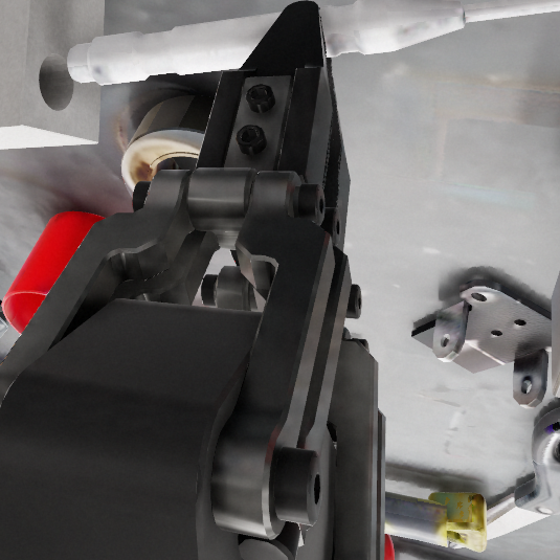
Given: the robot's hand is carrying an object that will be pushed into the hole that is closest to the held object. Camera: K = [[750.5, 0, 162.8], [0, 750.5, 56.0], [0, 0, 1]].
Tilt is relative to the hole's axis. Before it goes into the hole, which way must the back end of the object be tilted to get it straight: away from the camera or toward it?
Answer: The back end must be tilted 10° toward the camera.
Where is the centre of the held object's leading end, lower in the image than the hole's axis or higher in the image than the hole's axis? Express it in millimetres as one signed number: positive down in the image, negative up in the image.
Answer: -4.1
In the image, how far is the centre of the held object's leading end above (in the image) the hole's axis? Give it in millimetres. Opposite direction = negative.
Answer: 4.1
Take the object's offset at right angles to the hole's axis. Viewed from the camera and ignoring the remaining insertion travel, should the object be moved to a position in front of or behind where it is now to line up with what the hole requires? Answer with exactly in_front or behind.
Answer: in_front
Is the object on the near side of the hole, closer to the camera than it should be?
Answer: No
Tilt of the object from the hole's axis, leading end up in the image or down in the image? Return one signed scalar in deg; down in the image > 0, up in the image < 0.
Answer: 1
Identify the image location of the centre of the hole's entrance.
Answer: (56, 82)
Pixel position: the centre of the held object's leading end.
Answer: (73, 64)
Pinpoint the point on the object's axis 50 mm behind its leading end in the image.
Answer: (258, 40)
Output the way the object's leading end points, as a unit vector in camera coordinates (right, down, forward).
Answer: [-0.94, 0.12, 0.33]
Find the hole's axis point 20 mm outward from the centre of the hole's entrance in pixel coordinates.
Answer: (120, 75)
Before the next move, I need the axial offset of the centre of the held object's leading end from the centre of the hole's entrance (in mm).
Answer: 4.7 mm
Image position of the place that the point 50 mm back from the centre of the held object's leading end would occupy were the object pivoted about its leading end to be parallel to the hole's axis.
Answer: (248, 43)
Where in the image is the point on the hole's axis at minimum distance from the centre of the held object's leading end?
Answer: (71, 80)
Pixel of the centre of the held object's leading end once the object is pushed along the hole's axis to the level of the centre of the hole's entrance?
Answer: (59, 66)
